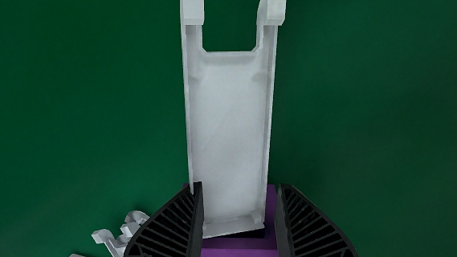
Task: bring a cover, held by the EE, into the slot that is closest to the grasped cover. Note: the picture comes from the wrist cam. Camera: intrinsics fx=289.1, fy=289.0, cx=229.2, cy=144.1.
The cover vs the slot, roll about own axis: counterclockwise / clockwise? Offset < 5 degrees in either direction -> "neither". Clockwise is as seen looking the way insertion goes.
Counterclockwise
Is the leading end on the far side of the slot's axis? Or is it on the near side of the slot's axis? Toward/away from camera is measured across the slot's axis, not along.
Near side
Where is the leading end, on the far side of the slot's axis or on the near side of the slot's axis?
Near side
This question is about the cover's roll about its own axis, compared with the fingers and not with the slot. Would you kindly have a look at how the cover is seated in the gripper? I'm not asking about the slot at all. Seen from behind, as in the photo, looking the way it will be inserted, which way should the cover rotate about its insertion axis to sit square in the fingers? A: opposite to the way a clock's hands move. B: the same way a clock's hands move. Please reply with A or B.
B
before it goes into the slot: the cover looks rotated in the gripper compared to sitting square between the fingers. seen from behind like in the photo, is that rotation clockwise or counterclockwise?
counterclockwise
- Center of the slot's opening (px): x=229, y=230
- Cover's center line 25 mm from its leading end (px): x=229, y=185
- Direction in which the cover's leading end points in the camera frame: [-0.01, 0.92, 0.40]
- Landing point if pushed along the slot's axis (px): x=229, y=233
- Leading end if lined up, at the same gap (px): x=229, y=224
